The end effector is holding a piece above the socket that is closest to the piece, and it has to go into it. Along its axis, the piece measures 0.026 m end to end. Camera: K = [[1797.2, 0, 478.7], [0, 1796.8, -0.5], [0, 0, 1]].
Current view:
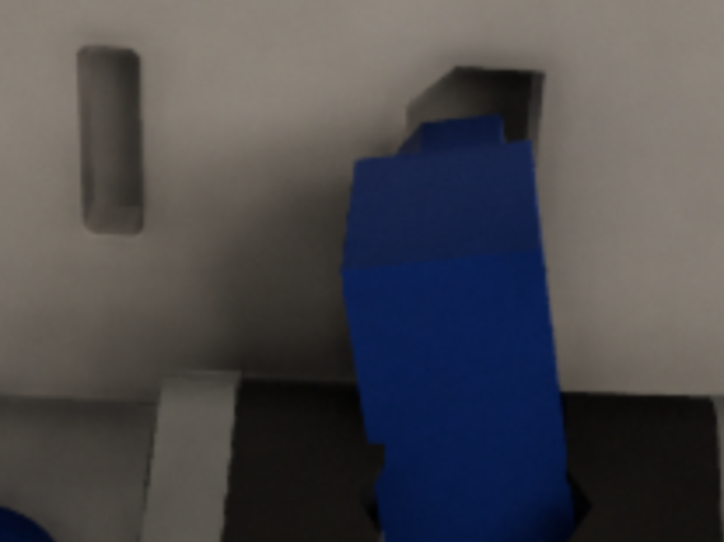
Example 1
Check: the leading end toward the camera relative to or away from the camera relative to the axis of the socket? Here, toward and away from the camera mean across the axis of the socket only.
away
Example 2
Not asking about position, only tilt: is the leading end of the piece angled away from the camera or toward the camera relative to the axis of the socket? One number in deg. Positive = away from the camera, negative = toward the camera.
8
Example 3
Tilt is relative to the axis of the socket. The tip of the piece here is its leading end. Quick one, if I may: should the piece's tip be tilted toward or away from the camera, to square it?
Toward
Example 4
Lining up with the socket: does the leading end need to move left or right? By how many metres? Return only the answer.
right, 0.0005 m
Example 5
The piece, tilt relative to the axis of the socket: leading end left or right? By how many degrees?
left, 1 degree
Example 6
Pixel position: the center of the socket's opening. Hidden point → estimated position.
(467, 175)
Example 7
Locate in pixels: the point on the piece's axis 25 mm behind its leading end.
(461, 398)
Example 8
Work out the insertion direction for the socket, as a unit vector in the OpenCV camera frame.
[0.00, -0.46, 0.89]
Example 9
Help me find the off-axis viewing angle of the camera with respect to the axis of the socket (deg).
33 degrees
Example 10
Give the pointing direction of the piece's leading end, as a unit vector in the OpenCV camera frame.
[-0.01, -0.33, 0.94]
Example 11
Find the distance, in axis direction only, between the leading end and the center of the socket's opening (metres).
0.0027 m
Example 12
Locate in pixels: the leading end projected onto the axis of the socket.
(467, 194)
